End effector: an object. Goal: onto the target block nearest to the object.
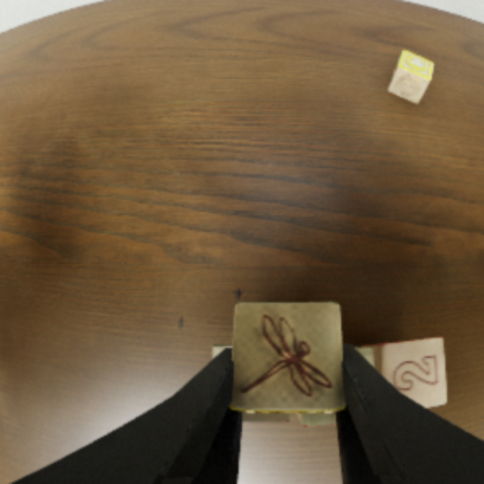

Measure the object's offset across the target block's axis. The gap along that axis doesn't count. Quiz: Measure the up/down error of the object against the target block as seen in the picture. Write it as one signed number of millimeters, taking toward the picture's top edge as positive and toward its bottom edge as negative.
+6.0 mm
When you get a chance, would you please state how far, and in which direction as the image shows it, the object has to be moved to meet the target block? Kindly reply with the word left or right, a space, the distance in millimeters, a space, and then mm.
left 14.1 mm
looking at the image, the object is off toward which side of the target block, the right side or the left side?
the right side
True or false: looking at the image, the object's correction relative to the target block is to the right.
False
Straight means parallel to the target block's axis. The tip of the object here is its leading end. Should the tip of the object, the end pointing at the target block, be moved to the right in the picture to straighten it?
No
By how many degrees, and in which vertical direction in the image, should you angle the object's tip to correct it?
13° up
